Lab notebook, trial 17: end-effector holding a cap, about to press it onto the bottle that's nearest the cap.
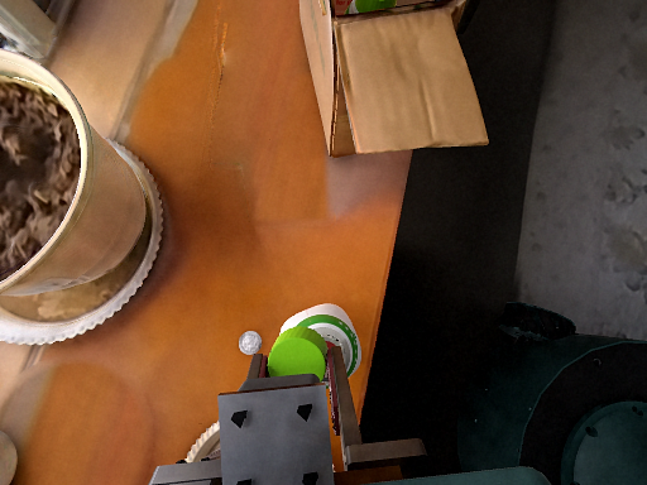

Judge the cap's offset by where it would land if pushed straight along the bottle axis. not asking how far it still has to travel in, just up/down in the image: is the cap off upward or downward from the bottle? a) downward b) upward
b
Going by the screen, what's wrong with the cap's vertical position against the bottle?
It's high
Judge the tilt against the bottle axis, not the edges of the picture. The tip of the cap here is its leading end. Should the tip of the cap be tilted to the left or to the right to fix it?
The tip should be tilted to the left.
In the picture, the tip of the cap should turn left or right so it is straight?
left
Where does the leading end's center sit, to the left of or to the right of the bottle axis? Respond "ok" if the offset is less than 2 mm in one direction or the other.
left
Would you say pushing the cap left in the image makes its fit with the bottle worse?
Yes
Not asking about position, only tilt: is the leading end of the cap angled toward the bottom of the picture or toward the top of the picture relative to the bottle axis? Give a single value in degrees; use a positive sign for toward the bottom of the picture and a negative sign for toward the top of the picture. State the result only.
-15
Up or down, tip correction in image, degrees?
Down 15°
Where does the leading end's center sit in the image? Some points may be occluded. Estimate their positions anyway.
(300, 353)
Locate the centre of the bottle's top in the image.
(324, 359)
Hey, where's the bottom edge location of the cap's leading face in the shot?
(301, 380)
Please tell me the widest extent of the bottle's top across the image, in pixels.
45 px
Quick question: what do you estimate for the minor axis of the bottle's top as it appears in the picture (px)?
42 px
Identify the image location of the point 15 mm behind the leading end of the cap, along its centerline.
(296, 365)
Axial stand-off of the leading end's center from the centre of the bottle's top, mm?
Unclear when looking along the axis: roughly 1 to 22 mm. A look from the side would help.
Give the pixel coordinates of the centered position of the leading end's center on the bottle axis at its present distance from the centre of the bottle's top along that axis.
(324, 361)
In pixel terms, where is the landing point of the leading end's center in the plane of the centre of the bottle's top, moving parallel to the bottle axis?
(301, 351)
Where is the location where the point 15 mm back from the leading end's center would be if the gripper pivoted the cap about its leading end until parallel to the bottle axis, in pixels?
(299, 357)
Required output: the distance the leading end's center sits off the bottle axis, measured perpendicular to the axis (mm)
14.1 mm
